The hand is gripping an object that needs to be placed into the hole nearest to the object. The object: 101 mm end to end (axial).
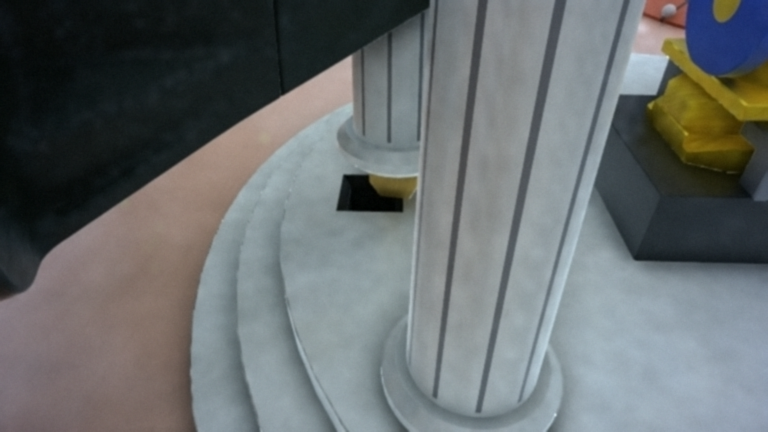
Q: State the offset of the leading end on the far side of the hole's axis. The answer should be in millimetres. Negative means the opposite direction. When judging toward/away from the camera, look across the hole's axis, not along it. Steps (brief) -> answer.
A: Leading end at [397, 189], hole at [371, 192]
Gap along the axis ≈ 0.5 mm
Pushed straight in, it lands at [397, 191]
Its miss has a component of 0.5 px farther from the camera
Scale that way ≈ 2.41 px/mm
Offset = 0.5 / 2.41 = 0.2 mm
So: 0.2
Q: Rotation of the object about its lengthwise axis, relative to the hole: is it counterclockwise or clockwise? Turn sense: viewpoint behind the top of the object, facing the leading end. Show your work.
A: Across its leading end, its midline runs from [380, 187] to [414, 191]
Matched to the hole, that would run from [380, 189] to [414, 190]
So it's rolled about 9° clockwise
So: Clockwise
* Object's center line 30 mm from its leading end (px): [398, 67]
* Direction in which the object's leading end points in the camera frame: [0.01, 0.79, 0.61]
